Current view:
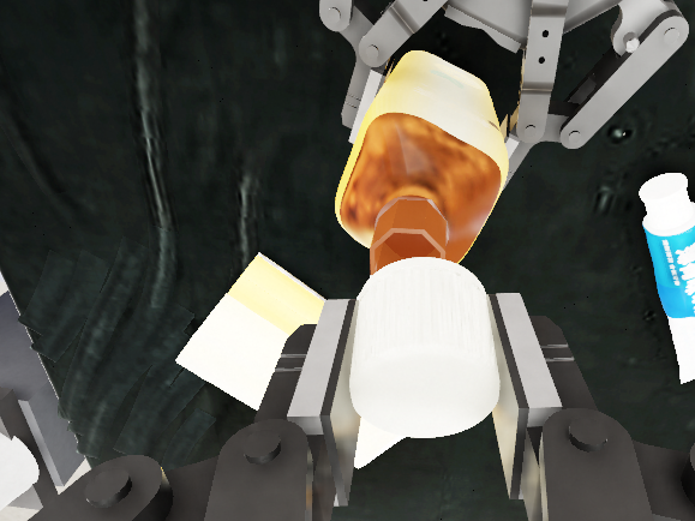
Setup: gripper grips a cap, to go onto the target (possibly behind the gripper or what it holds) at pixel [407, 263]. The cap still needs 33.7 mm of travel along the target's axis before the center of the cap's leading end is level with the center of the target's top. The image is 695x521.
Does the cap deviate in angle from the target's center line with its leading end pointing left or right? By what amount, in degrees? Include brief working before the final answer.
Leading end at [423, 308]
20 mm back along its center line: [424, 377]
If it were straight, that would be at [418, 365]
The difference has a component of 7.9 px right
At about 5.13 px/mm, that's 7.9 / 5.13 = 1.5 mm
Its back end leans asin(1.5 / 20) = 4° that way, so its leading end points left
Final answer: Left, 4 degrees
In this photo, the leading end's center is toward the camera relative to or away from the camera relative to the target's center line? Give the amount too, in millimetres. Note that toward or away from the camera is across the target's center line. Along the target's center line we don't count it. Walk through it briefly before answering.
Leading end at [423, 308], target at [407, 263]
Gap along the axis ≈ 33.7 mm
Pushed straight on, it lands at [428, 242]
Its miss has a component of 23.0 px toward the camera
Scale that way ≈ 3.13 px/mm
Offset = 23.0 / 3.13 = 7.3 mm
Final answer: Toward, 7.3 mm
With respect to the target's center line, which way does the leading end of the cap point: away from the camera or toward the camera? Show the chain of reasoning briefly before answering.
If it were straight, the cap would be seen about 33° from end-on
It's seen about 43° from end-on
Its back end leans 43 - 33 = 10° away from the camera, so its leading end points toward the camera
Final answer: Toward
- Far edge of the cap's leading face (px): [416, 351]
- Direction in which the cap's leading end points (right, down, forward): [-0.02, -0.70, 0.71]
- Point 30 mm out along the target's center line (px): [398, 322]
